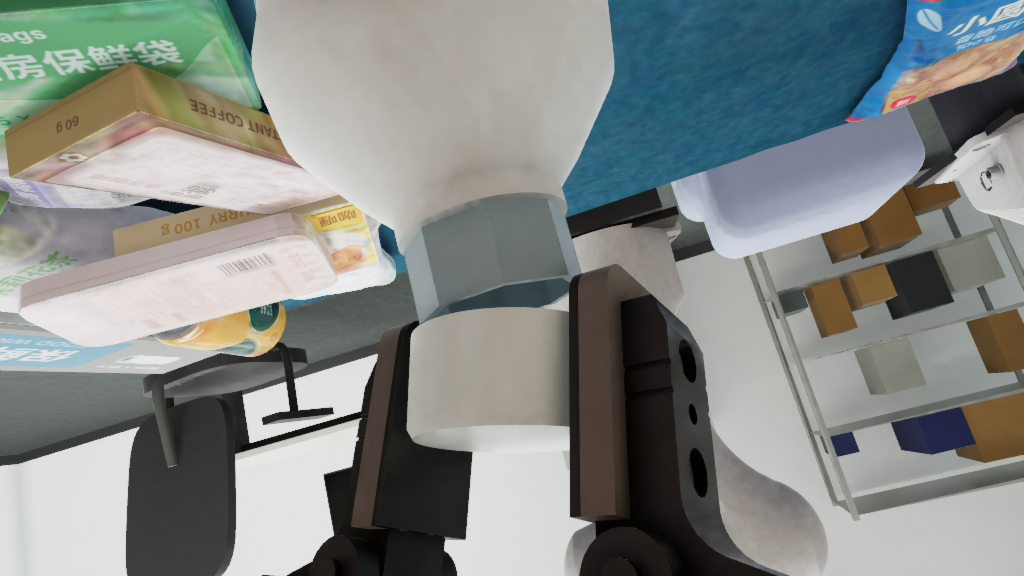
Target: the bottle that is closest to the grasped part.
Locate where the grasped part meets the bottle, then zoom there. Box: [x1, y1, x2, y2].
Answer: [360, 130, 710, 480]
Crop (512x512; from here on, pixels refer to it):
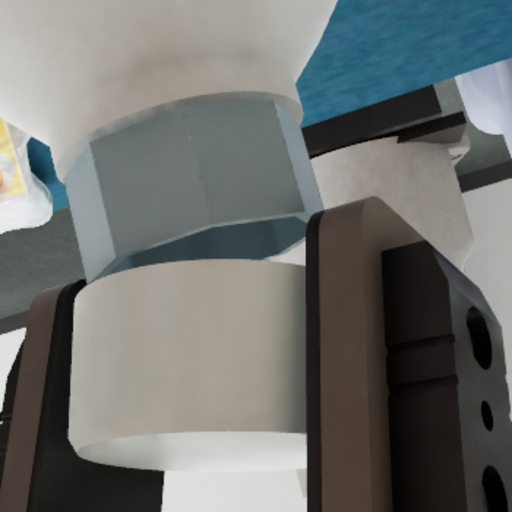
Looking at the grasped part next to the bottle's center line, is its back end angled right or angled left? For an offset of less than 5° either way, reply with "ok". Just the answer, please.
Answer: left
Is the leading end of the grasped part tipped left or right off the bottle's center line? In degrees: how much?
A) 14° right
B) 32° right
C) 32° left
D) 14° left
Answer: A
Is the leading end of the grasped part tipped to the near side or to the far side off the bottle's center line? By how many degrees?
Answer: far side, 9°
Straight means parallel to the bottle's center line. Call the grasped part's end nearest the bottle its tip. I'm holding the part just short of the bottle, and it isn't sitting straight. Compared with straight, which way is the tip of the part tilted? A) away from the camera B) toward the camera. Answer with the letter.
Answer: A
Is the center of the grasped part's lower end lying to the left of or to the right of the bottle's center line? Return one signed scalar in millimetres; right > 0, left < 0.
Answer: 0
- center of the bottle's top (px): [209, 255]
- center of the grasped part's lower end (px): [223, 308]
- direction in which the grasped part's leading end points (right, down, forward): [-0.01, -0.93, 0.36]
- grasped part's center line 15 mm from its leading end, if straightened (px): [255, 430]
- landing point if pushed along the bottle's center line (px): [210, 256]
